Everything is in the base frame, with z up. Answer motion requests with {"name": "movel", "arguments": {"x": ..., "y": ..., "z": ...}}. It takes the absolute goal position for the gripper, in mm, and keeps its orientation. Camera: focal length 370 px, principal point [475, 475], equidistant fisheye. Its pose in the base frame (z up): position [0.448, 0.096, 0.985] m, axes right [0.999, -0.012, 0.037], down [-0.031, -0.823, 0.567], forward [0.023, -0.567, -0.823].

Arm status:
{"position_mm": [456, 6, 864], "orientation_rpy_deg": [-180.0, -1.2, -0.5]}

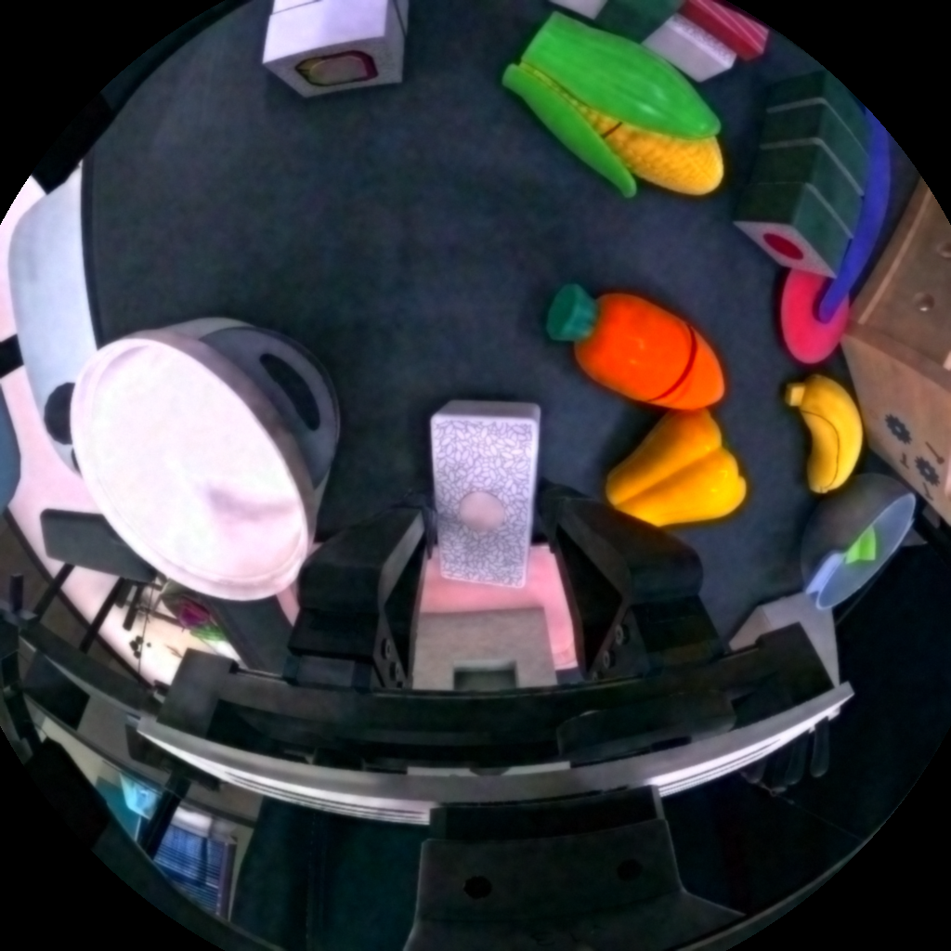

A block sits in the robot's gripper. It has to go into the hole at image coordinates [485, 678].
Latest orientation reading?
[-180.0, -1.2, -0.5]

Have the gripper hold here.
{"name": "movel", "arguments": {"x": 456, "y": 6, "z": 864}}
